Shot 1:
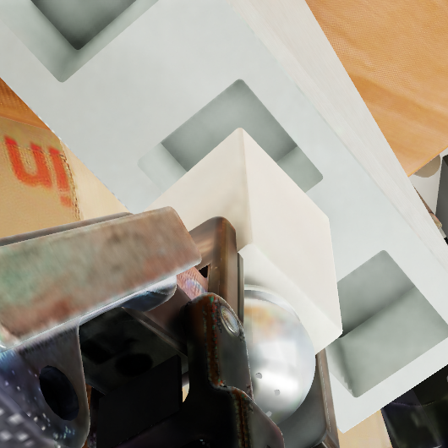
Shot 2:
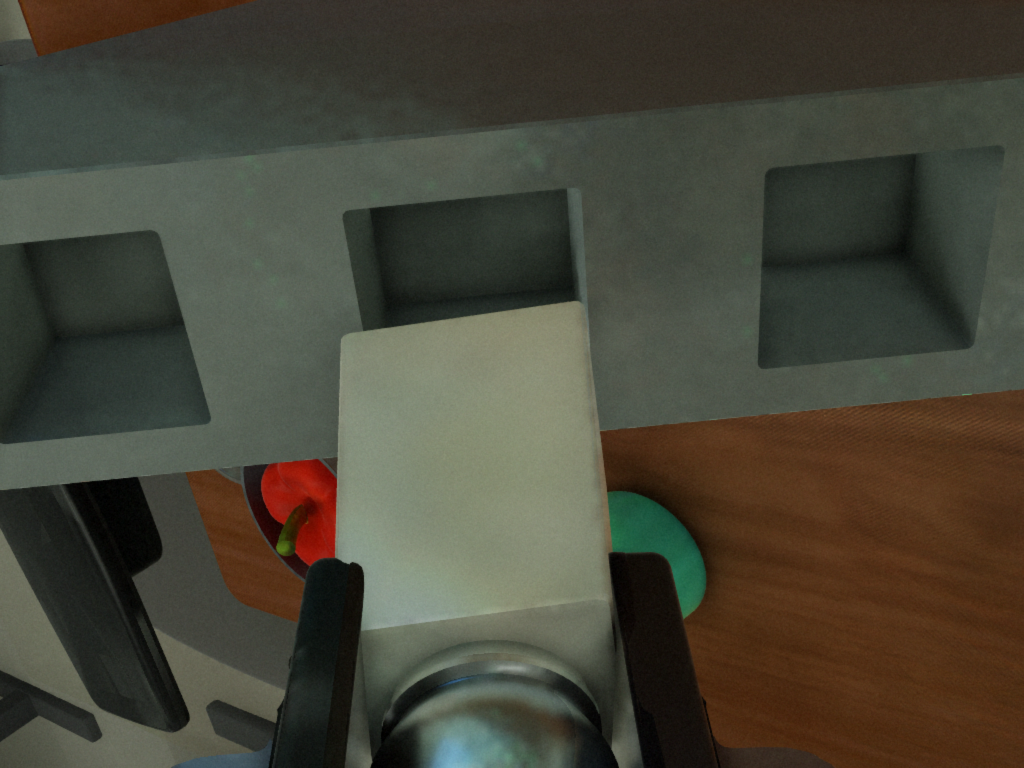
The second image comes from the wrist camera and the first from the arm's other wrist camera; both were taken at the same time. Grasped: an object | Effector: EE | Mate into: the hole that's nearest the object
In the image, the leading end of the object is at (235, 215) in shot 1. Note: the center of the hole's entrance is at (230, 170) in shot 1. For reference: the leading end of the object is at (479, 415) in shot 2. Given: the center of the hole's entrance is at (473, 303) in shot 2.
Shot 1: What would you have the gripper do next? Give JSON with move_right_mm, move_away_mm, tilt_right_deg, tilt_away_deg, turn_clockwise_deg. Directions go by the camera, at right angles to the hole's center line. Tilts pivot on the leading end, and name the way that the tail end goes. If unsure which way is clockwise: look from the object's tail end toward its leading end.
{"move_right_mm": -0.1, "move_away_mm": 0.3, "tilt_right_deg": 0, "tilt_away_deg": -1, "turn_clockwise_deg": 3}
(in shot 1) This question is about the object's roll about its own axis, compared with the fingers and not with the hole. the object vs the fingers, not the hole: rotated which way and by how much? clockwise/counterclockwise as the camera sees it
counterclockwise, 8°
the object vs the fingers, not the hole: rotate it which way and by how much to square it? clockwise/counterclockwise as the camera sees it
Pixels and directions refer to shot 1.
clockwise, 8°
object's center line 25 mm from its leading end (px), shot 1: (238, 260)
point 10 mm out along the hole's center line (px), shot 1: (231, 183)
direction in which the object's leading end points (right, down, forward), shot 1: [-0.03, -0.44, 0.90]
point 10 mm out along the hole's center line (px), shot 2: (474, 333)
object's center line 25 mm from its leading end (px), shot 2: (483, 523)
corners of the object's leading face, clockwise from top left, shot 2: (339, 332), (583, 297), (606, 490), (387, 520)
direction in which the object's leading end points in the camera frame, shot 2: [-0.04, -0.54, 0.84]
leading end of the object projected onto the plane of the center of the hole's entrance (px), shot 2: (474, 304)
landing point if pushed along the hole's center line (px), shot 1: (230, 169)
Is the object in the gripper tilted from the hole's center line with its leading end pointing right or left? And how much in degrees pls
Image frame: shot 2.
0 deg
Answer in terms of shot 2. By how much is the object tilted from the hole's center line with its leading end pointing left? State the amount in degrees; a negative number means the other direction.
0
